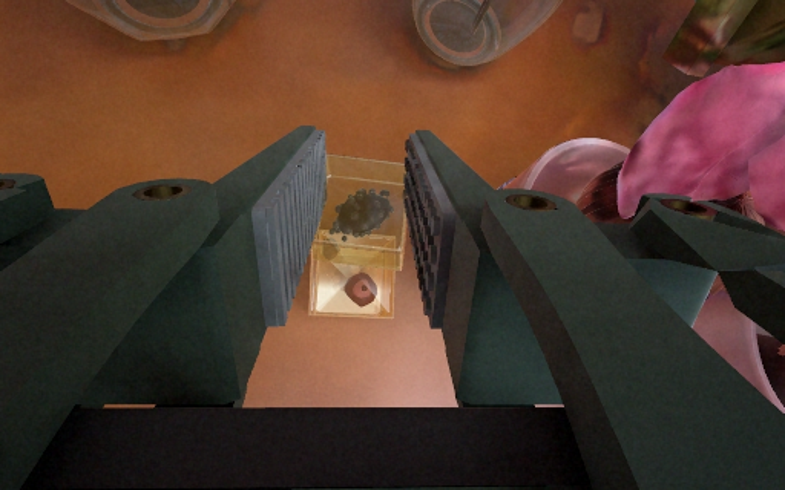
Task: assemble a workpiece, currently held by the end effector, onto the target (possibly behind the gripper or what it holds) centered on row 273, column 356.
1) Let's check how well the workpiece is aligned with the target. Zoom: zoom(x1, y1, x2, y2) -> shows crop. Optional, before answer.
zoom(190, 130, 450, 390)
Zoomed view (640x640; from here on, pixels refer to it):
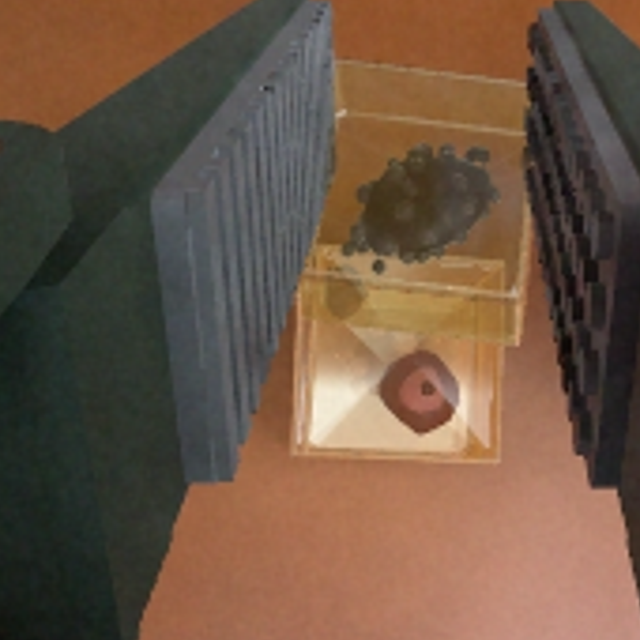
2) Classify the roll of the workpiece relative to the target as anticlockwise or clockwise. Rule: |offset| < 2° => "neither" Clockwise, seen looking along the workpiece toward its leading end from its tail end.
Clockwise
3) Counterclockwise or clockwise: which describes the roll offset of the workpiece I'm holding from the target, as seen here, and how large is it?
Clockwise, 5.6°.
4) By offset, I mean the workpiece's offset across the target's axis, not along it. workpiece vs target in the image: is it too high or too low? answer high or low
high
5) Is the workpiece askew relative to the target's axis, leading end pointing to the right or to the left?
Right
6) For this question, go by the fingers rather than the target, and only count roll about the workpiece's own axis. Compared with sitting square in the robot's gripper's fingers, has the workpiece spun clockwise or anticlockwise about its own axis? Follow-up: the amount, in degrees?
Clockwise, 6.0°
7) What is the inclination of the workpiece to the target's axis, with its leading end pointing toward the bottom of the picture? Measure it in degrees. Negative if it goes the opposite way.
8.0
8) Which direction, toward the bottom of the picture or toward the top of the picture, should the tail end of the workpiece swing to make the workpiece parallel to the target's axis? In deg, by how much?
Down, 8.0°
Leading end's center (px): (424, 224)
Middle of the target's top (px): (408, 353)
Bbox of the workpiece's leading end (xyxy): [297, 110, 541, 347]
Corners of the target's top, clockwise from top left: (316, 241), (507, 259), (501, 465), (300, 457)
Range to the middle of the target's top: 14.4 cm
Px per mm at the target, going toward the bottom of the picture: 6.6
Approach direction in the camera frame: [-0.25, 0.20, 0.95]
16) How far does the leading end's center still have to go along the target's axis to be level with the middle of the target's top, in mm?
Unclear from nearly end-on: about 6 to 21 mm. A side view would settle it.
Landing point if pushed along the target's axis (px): (405, 252)
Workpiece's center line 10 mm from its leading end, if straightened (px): (439, 203)
